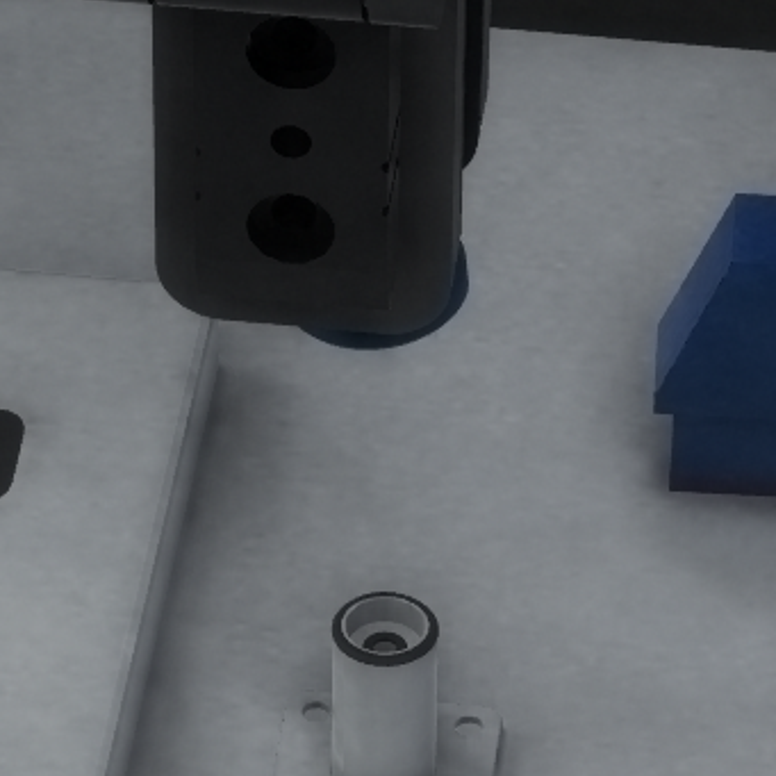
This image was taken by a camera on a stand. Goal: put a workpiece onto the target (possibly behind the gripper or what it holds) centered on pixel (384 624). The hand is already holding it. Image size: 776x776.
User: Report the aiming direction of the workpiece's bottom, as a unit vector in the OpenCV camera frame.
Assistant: [0.12, 0.77, 0.62]

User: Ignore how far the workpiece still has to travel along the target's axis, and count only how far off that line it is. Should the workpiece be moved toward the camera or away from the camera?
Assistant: toward the camera

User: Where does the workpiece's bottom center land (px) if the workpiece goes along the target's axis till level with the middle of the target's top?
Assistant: [370, 553]

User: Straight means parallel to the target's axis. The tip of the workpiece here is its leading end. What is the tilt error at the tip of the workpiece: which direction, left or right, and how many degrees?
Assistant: Right, 7.7°

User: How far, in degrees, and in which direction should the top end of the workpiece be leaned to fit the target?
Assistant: 7.7° to the right

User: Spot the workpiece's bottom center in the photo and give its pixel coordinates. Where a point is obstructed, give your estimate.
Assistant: [376, 295]

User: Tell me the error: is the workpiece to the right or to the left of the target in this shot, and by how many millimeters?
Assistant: To the left, 1.2 millimeters
